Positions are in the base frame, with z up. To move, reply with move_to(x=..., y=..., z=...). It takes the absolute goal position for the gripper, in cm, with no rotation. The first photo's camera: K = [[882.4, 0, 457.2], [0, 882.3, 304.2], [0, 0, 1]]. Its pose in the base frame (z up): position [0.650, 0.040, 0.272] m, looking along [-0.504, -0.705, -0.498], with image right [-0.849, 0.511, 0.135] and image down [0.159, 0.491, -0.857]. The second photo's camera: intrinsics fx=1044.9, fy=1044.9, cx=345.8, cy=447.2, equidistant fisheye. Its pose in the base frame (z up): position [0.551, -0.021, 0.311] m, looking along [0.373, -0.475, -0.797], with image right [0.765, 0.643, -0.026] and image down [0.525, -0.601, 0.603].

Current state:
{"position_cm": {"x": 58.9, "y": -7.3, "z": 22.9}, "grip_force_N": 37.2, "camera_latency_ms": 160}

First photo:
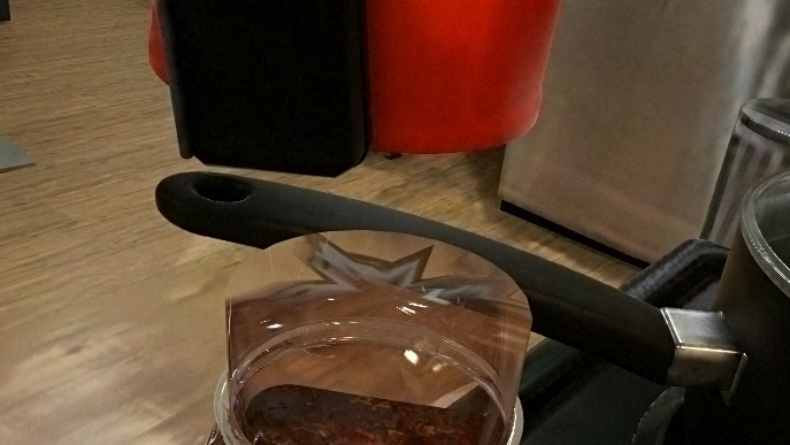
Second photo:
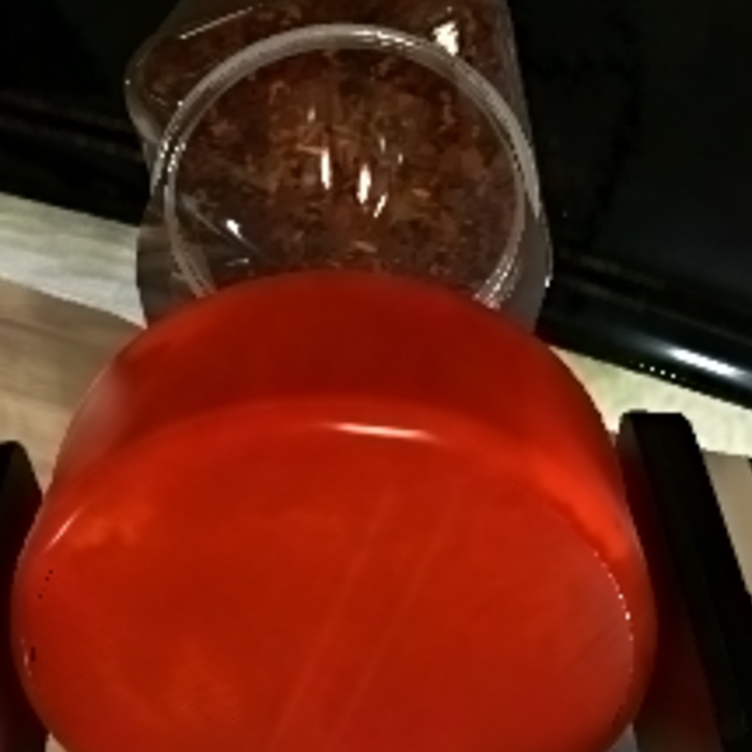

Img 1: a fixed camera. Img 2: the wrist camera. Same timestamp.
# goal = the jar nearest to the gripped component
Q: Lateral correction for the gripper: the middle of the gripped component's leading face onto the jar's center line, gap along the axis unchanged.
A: move_to(x=58.3, y=-6.7, z=22.9)
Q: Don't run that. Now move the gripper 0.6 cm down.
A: move_to(x=58.9, y=-7.3, z=22.3)
